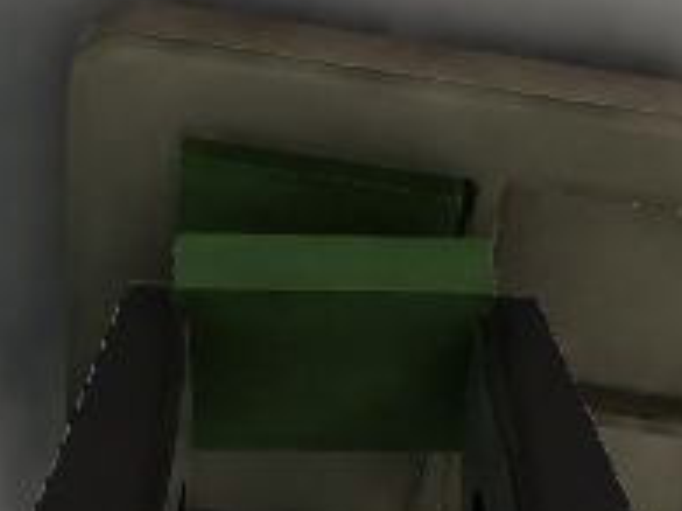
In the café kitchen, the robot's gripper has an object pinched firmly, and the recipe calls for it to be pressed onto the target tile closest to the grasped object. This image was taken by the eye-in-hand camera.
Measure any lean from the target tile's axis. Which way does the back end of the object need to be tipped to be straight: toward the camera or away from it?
The back end needs to be tipped toward the camera.
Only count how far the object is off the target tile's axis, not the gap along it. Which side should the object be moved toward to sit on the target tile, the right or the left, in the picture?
left
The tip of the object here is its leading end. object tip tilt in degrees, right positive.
-9
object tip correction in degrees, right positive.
9
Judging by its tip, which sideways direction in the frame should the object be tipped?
Right
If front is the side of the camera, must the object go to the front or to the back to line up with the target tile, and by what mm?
To the back, 5.5 mm.
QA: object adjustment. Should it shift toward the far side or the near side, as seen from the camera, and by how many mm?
Far side, 5.5 mm
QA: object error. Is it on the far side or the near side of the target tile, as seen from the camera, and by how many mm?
Near side, 5.5 mm
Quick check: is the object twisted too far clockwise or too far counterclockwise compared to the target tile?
counterclockwise
